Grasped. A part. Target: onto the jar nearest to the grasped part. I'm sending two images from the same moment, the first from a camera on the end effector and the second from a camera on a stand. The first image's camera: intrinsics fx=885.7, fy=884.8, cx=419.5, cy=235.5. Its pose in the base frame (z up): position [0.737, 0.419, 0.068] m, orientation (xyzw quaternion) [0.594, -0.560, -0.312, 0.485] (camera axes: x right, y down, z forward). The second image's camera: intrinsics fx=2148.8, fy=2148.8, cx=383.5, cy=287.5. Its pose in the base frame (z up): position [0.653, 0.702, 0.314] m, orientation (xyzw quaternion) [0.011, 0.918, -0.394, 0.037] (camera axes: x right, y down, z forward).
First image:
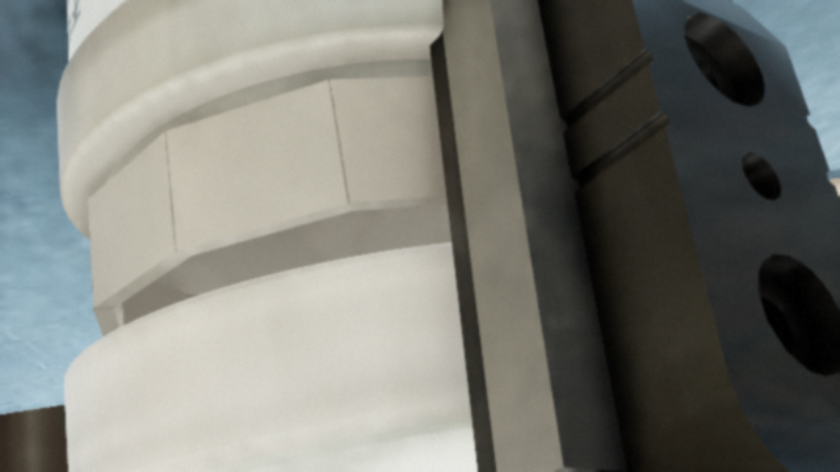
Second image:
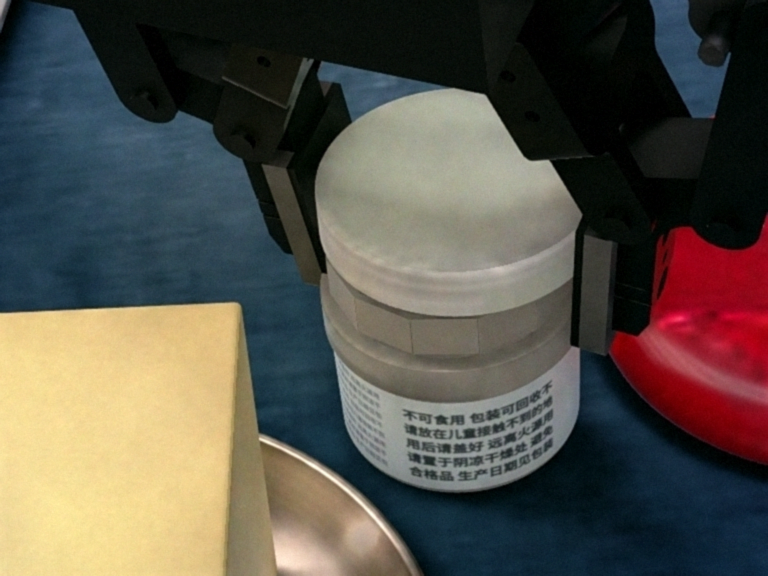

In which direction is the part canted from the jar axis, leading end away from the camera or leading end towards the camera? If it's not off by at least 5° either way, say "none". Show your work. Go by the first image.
Leading end at (385,344)
10 mm back along its center line: (404,459)
If it were straight, that would be at (404,459)
The difference has a component of 0.2 px away from the camera
At about 1.24 px/mm, that's 0.2 / 1.24 = 0.2 mm
Its rear end leans asin(0.2 / 10) = 1° that way, so its leading end points towards the camera
=> none
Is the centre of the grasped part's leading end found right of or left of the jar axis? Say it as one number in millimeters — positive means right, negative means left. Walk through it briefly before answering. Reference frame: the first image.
Leading end at (385,344), jar at (375,304)
Gap along the axis ≈ 3.0 mm
Pushed straight on, it lands at (379,311)
Its miss has a component of 2.9 px right
Scale that way ≈ 11.45 px/mm
Offset = 2.9 / 11.45 = 0.3 mm
=> 0.3
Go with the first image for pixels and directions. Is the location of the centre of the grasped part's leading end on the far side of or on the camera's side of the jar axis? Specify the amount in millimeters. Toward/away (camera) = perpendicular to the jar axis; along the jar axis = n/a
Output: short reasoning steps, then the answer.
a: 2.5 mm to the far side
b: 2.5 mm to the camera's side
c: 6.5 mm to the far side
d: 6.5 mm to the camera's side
The first image: leading end at (385,344), jar at (375,304)
The second image: leading end at (460,219), jar at (448,234)
Let g be the gap along the axis, d the offset away from the first image's camera, and s the offset to the right in the first image
s ≈ 0.3 mm
In the first image it looks 3.6 mm out along the axis: 0.96 g + 0.27 d = 3.6
In the second image it looks 2.4 mm across the axis (right is positive): 0.99 d - 0.14 s = 2.4
Solving: g = 3.1 mm, d = 2.5 mm
=> a
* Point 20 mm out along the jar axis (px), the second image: (442,151)
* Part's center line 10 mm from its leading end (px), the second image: (458,177)
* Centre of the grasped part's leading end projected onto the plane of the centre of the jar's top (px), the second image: (461,231)
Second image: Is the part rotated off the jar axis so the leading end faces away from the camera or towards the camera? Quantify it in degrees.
0°
